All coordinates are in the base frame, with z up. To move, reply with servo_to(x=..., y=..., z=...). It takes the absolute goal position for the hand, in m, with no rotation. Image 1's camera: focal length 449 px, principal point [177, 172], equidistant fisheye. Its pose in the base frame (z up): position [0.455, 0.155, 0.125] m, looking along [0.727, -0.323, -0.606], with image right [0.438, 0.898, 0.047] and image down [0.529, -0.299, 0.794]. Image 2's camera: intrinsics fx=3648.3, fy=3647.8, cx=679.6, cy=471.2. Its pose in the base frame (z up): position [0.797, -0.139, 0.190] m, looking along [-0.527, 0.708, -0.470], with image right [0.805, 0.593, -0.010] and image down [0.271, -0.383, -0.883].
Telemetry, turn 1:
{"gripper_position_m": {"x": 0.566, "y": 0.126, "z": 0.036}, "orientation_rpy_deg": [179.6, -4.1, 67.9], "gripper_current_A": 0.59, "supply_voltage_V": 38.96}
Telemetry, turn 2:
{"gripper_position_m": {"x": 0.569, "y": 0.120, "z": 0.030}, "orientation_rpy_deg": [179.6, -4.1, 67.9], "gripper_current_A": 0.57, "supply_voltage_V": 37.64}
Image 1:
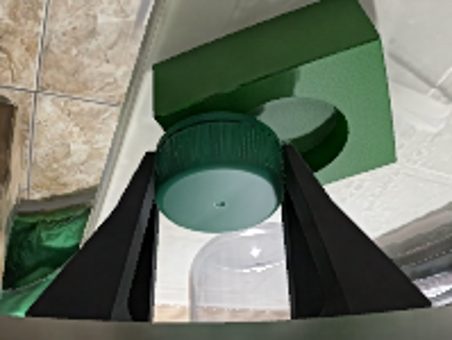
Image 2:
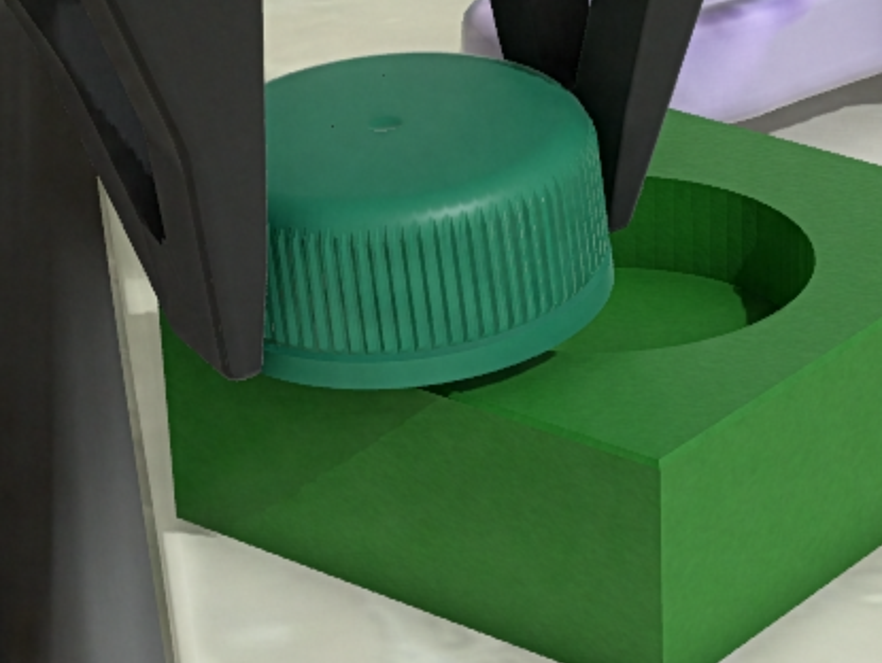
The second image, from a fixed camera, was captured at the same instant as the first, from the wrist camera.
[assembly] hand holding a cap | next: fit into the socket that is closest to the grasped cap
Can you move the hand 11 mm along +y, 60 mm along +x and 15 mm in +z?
servo_to(x=0.629, y=0.131, z=0.045)

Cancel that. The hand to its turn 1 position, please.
servo_to(x=0.566, y=0.126, z=0.036)
